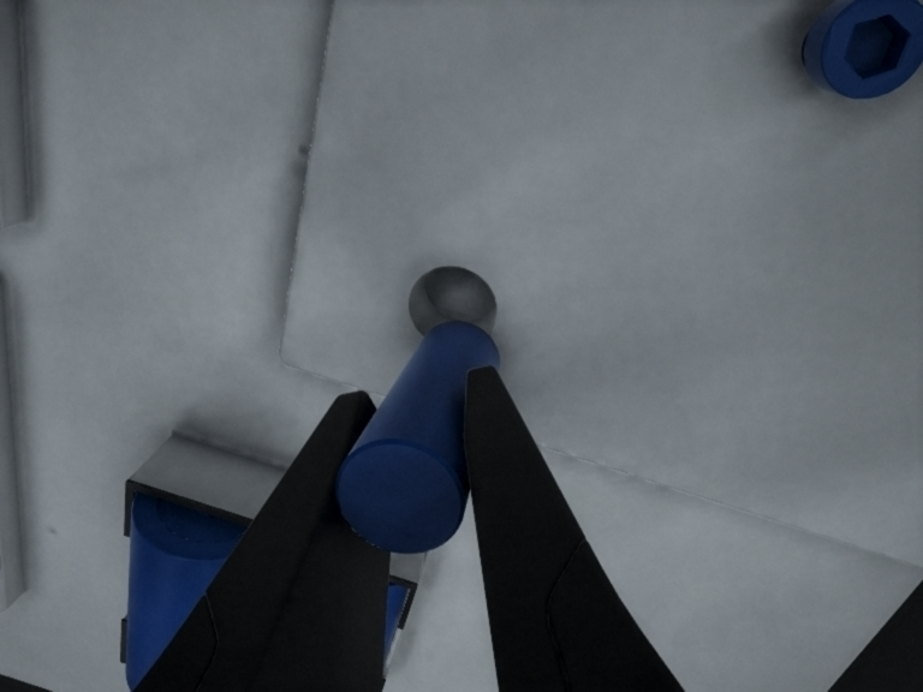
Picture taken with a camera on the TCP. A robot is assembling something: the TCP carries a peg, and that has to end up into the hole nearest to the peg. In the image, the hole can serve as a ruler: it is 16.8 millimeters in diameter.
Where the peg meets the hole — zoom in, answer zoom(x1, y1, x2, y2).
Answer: zoom(310, 160, 770, 620)
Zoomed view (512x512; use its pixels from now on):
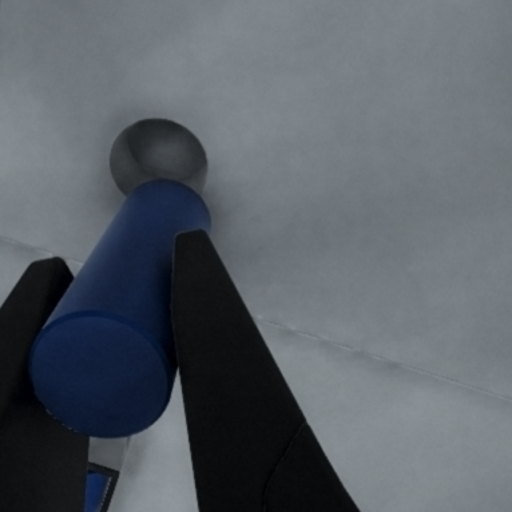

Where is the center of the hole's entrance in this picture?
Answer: [158, 166]

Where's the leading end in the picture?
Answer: [165, 222]

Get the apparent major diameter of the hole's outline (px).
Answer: 99 px

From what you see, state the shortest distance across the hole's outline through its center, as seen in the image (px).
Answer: 89 px

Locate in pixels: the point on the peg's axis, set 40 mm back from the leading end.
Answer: [118, 335]

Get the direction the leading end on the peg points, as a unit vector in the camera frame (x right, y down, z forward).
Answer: [0.14, -0.32, 0.94]

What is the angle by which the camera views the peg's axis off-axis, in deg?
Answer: 22 degrees

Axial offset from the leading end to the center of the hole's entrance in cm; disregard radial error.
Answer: 0.28 cm

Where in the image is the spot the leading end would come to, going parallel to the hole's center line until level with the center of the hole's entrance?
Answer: [167, 215]

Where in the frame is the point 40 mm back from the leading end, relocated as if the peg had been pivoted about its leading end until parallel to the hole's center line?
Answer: [114, 368]

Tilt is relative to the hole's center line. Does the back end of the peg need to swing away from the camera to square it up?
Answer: Yes

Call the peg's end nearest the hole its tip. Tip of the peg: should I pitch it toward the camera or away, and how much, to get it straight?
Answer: Toward, 7°

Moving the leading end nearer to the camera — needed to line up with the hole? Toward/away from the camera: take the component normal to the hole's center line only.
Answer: yes

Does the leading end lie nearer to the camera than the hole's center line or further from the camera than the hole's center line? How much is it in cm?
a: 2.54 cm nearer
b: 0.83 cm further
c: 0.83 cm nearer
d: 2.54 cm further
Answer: b
